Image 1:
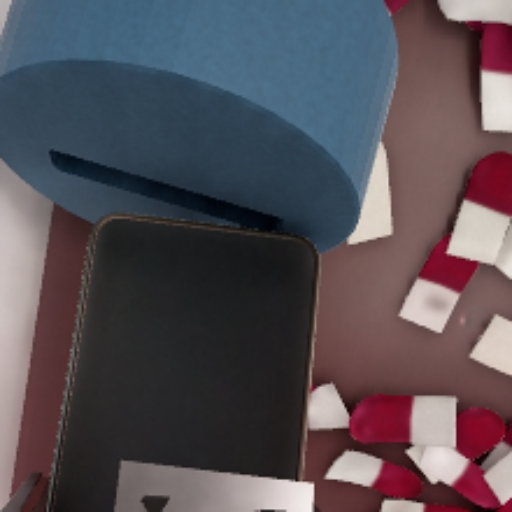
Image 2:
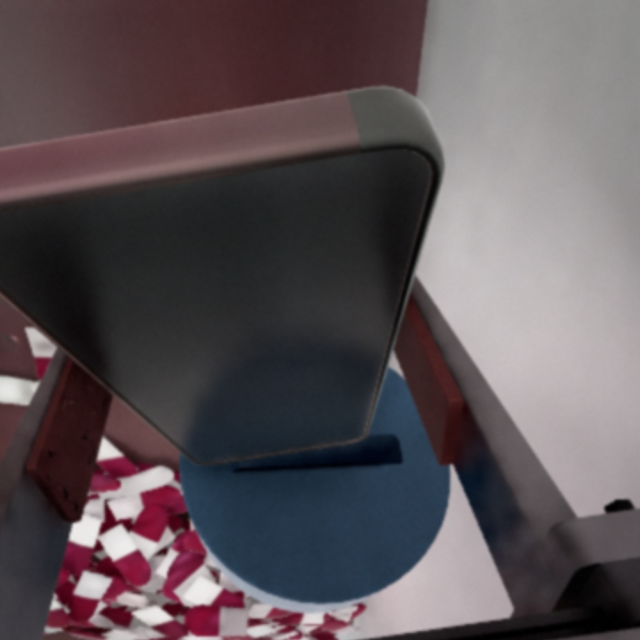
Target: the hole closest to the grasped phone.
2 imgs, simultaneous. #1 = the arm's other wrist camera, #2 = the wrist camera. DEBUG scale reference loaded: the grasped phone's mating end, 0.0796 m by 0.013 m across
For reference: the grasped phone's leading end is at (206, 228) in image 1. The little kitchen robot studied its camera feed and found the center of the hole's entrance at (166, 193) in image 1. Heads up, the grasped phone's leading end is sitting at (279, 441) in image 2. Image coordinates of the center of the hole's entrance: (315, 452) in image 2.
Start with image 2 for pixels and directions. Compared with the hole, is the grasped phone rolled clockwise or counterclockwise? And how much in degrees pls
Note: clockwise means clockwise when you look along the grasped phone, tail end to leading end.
Counterclockwise, 3.8 degrees
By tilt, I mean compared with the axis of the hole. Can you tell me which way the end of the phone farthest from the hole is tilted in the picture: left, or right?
Left
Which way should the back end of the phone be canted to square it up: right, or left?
It should be canted right.
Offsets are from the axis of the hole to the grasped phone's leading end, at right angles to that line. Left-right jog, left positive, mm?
-17 mm
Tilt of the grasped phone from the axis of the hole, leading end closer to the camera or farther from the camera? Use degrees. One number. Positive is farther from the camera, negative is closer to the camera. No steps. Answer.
8.8
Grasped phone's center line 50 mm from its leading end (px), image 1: (189, 367)
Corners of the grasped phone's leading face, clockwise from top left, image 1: (107, 207), (310, 233), (299, 248), (110, 224)
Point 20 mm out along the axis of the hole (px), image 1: (150, 248)
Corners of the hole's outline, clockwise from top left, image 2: (228, 441), (397, 433), (403, 463), (228, 472)
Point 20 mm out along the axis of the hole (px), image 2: (320, 435)
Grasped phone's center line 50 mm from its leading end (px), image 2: (268, 407)
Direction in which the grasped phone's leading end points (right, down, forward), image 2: [0.08, 0.42, 0.90]
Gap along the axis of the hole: 7 mm
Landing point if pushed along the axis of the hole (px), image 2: (279, 447)
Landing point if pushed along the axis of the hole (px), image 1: (211, 211)
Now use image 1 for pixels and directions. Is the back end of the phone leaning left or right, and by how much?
Right, 7.7°
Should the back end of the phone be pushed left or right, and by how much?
Left, 7.7°
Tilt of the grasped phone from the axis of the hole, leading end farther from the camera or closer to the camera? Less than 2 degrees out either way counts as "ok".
Farther
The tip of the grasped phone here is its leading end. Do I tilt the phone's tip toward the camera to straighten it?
Yes.
